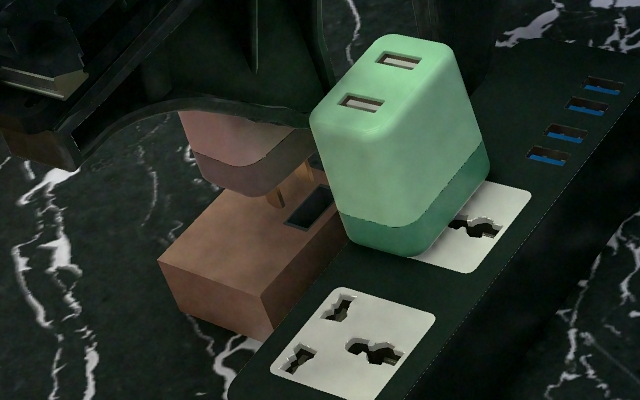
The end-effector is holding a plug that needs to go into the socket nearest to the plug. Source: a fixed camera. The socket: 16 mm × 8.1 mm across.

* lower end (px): [292, 193]
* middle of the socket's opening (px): [313, 207]
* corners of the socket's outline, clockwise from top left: [319, 186], [340, 193], [307, 228], [286, 221]
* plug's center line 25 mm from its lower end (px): [267, 126]
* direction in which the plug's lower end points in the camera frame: [0.27, 0.75, 0.60]
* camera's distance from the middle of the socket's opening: 56.8 cm
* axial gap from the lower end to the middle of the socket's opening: 3 mm
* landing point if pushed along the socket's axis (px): [294, 200]

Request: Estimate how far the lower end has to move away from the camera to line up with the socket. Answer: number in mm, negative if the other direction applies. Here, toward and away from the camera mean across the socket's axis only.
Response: -6

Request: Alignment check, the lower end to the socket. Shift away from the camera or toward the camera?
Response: toward

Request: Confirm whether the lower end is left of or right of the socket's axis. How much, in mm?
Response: left, 4 mm

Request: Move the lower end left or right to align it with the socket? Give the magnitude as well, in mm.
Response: right, 4 mm

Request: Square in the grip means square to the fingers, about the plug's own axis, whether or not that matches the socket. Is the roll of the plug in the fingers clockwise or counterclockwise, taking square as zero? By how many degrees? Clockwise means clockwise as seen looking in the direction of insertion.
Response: clockwise, 6 degrees

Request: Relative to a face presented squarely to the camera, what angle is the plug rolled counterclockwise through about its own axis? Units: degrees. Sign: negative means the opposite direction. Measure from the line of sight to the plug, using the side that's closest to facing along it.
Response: +34

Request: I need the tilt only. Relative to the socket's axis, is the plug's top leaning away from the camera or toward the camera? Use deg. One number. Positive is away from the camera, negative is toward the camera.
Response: +2

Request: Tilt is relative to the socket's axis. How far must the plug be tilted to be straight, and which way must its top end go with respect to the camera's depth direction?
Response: 2 degrees, top end toward the camera
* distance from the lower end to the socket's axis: 7 mm
